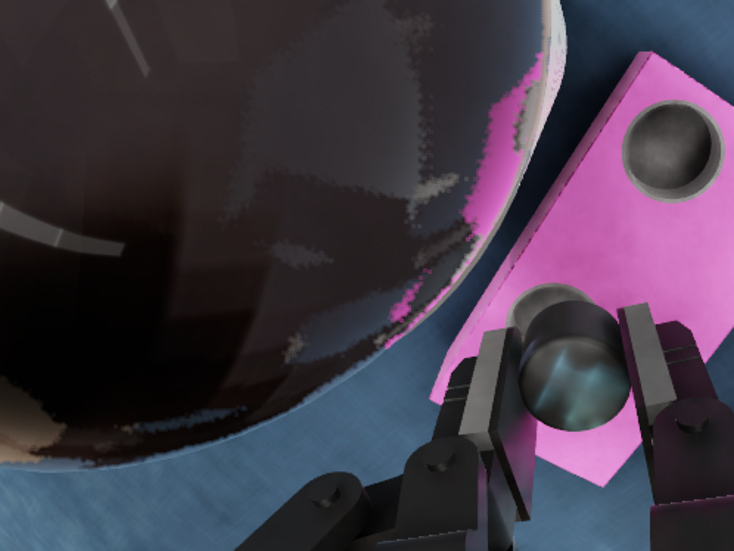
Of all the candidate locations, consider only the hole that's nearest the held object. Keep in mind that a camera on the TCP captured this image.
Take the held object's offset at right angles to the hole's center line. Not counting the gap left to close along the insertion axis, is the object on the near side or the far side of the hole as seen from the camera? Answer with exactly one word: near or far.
near

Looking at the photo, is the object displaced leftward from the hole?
No

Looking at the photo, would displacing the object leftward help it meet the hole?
Yes

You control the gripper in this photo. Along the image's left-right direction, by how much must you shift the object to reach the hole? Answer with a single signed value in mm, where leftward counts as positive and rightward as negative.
+5.0 mm
